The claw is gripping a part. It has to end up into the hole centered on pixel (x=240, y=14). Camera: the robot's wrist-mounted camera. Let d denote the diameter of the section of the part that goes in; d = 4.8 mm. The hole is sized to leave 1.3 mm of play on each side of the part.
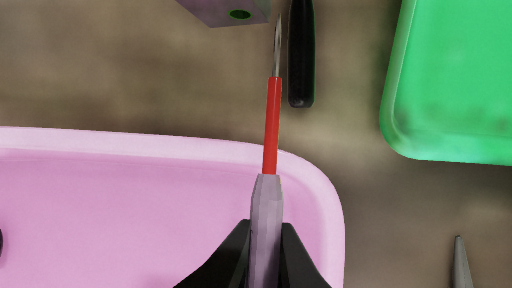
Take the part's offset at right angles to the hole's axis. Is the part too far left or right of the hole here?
right
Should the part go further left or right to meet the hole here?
left
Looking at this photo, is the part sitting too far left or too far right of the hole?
It's sitting too far right.
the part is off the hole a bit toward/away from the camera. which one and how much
toward, 3 mm
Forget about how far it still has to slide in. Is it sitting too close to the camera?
Yes
